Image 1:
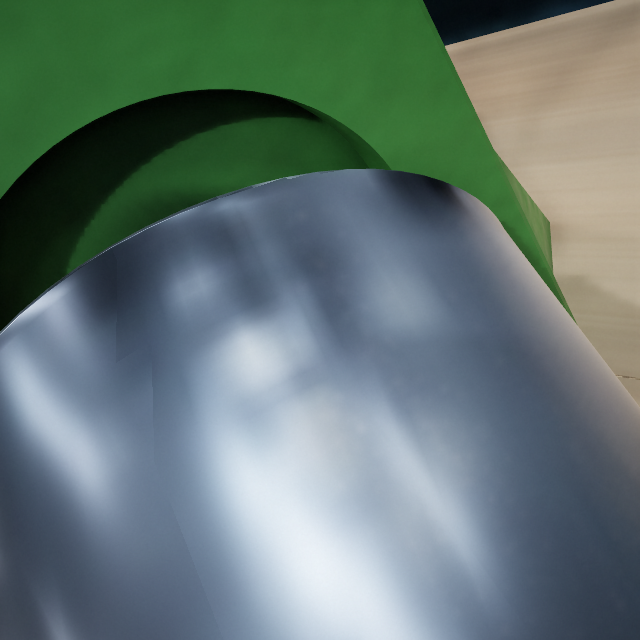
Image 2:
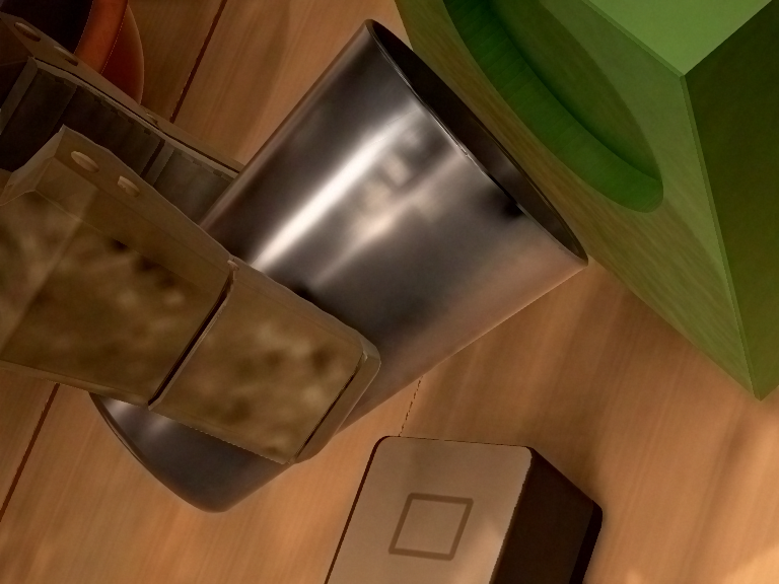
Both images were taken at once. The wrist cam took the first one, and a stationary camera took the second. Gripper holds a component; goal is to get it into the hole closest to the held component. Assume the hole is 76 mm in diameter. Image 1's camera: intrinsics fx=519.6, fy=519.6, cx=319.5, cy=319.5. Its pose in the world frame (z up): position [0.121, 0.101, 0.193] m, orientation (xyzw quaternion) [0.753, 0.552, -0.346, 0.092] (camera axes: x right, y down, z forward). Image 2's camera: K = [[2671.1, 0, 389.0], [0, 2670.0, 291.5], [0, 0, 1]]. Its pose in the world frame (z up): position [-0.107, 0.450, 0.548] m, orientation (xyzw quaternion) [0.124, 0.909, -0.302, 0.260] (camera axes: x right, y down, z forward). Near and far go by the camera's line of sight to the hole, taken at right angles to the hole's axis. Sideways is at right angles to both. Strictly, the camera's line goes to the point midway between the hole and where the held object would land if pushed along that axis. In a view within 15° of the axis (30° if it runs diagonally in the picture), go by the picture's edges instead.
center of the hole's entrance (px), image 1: (232, 338)
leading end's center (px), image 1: (274, 414)
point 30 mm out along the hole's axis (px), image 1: (301, 456)
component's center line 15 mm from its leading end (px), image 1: (324, 514)
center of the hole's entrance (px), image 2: (547, 83)
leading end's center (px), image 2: (480, 139)
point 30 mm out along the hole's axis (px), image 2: (449, 166)
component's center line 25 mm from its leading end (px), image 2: (398, 213)
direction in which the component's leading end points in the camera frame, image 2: [0.74, -0.66, -0.15]
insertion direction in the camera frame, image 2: [0.75, -0.64, 0.19]
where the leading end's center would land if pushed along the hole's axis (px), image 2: (546, 83)
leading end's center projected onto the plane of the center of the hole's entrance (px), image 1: (232, 342)
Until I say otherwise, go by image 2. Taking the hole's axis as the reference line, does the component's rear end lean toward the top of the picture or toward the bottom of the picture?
down
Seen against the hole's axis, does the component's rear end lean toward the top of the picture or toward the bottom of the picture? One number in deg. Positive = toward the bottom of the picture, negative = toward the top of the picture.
2
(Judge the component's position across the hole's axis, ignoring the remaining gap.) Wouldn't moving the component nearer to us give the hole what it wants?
Yes
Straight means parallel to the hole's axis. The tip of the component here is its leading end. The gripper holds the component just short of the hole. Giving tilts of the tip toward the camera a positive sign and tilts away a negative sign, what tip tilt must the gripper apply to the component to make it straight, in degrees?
-19°
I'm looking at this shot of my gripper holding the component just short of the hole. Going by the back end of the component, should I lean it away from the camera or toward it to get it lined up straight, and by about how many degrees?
Toward the camera, 19°
